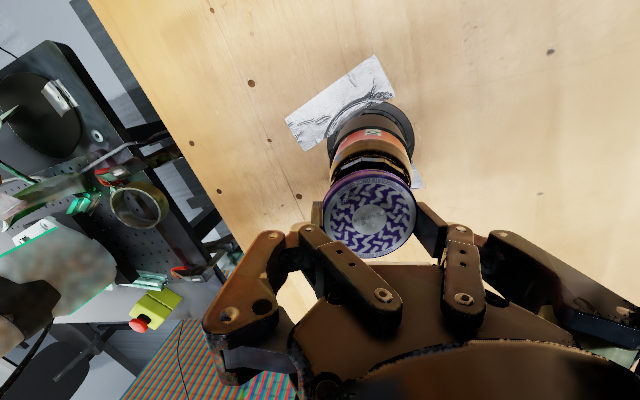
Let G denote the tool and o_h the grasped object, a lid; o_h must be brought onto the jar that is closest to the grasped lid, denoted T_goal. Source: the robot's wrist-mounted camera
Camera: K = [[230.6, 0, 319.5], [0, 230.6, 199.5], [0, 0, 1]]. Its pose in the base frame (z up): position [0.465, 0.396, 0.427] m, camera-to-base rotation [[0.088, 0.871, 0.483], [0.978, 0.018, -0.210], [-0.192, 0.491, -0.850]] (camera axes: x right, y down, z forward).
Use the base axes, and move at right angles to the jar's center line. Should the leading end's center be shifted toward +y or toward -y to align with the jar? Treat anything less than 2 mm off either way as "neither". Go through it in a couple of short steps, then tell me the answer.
Move to the right ≈ 1.0 mm, along [0.01, 1.00, 0.00]
Move away from the viewer ≈ -5.7 mm, along [1.00, -0.01, 0.00]
y: 1.0 × 1.0 + -5.7 × -0.01 = 1.1 mm
Answer: neither
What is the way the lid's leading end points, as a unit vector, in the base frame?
[0.08, -0.19, -0.98]
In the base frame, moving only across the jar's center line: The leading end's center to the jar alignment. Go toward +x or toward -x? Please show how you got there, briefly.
Move to the right ≈ 1.0 mm, along [0.01, 1.00, 0.00]
Move away from the viewer ≈ -5.7 mm, along [1.00, -0.01, 0.00]
x: 1.0 × 0.01 + -5.7 × 1.0 = -5.7 mm
Answer: -x
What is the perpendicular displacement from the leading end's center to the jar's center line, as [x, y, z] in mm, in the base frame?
[-5.7, 1.0, 0.0]
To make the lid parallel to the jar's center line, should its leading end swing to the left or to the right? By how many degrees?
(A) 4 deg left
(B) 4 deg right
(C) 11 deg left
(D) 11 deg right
D
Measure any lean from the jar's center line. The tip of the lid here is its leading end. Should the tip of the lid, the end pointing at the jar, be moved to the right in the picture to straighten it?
Yes
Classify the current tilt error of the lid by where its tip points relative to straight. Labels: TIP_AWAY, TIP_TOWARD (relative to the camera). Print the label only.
TIP_AWAY
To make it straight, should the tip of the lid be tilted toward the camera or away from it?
The tip should be tilted 5° toward the camera.
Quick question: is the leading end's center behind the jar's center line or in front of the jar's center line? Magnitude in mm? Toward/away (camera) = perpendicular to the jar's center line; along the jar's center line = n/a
behind, 5.7 mm
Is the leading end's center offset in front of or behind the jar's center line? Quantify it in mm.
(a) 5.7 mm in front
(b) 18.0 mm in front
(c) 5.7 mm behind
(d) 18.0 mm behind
c
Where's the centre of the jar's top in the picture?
[368, 198]
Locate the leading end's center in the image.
[367, 214]
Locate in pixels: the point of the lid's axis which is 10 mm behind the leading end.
[369, 221]
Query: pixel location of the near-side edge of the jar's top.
[370, 160]
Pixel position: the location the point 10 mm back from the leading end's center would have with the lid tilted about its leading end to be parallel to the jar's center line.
[366, 222]
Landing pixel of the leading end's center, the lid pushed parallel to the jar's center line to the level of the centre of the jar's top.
[367, 205]
